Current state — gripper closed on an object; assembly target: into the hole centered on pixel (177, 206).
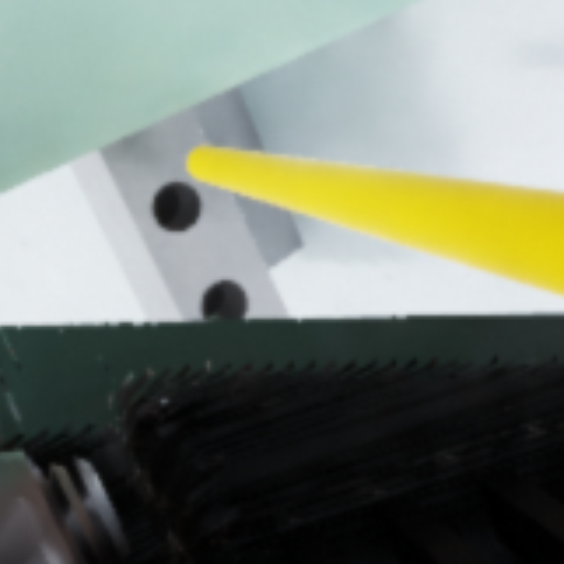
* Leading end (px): (203, 163)
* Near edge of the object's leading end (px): (187, 161)
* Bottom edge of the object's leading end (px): (201, 180)
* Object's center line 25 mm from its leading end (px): (262, 176)
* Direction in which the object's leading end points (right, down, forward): [-0.51, -0.09, 0.86]
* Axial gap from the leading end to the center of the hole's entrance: 16.3 mm
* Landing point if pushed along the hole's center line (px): (177, 162)
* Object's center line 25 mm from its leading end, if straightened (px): (252, 165)

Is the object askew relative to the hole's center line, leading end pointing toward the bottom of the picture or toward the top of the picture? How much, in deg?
4° up

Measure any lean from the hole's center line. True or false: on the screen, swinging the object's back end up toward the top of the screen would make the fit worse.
False

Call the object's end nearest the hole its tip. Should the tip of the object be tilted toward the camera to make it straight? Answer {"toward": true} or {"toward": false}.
{"toward": false}

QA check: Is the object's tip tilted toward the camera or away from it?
The tip is tilted 5° toward the camera.
